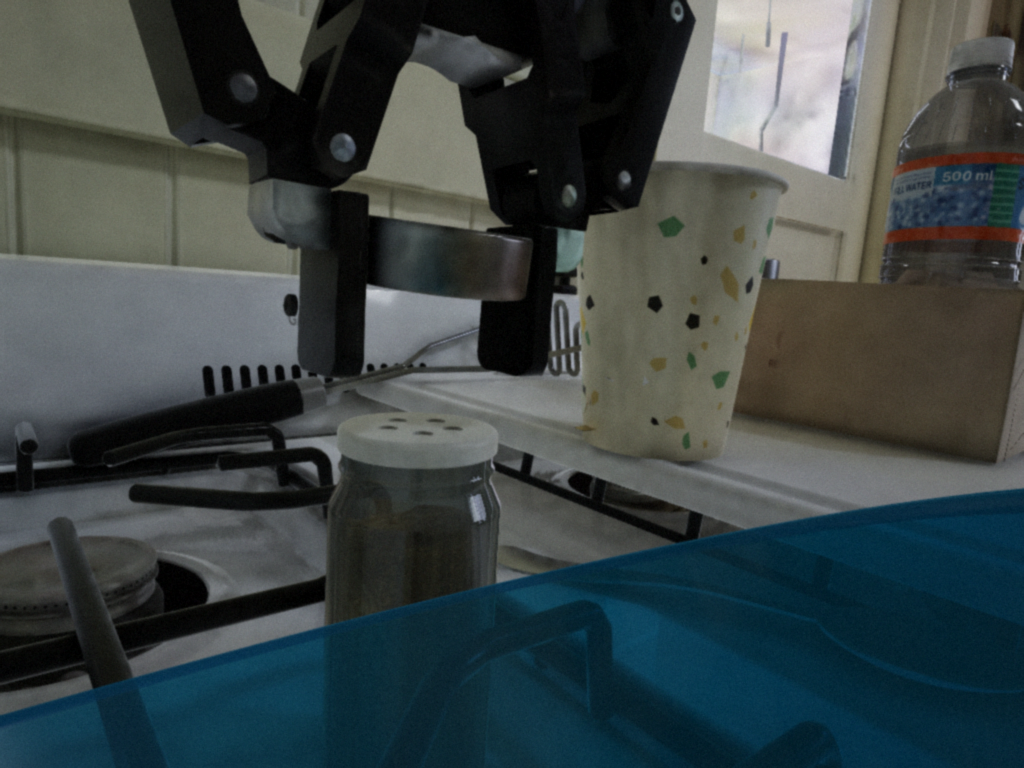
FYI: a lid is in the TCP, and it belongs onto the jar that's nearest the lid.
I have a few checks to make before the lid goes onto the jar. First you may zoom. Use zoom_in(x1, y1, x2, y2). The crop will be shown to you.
zoom_in(280, 200, 640, 560)
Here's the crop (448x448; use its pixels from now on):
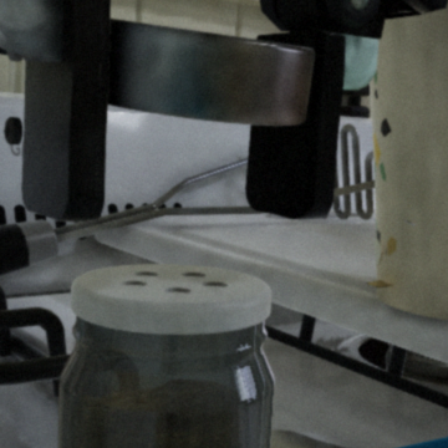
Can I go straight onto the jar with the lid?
Not yet. Swing the lid's top 4 degrees left and 6 degrees to the far side, pivoting on its lower end. Move the lid 1.7 mm left and 4.1 mm to the far side. Then push it straight on.
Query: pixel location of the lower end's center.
[190, 107]
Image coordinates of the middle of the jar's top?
[173, 281]
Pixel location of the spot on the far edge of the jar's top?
[174, 262]
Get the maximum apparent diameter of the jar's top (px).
198 px
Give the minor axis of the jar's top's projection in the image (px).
40 px
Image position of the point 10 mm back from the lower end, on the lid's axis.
[196, 53]
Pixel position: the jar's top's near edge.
[171, 304]
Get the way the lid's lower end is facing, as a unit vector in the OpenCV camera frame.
[-0.14, 0.97, 0.22]
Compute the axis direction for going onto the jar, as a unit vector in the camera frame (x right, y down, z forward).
[-0.06, 0.99, 0.14]
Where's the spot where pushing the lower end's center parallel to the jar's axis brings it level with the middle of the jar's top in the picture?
[182, 285]
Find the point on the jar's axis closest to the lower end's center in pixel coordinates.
[181, 106]
